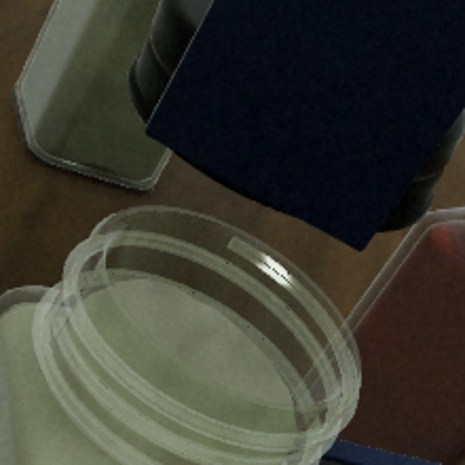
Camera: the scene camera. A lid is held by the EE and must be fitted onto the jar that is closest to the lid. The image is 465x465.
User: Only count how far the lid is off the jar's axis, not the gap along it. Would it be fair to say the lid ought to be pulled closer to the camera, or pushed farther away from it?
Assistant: pulled
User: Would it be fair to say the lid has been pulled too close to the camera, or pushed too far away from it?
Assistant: pushed
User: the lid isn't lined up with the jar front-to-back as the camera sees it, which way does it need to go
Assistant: forward, toward the camera
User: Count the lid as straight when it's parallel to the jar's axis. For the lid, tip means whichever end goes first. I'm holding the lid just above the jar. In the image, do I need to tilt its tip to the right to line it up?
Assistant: No
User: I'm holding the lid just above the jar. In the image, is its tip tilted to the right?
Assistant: Yes
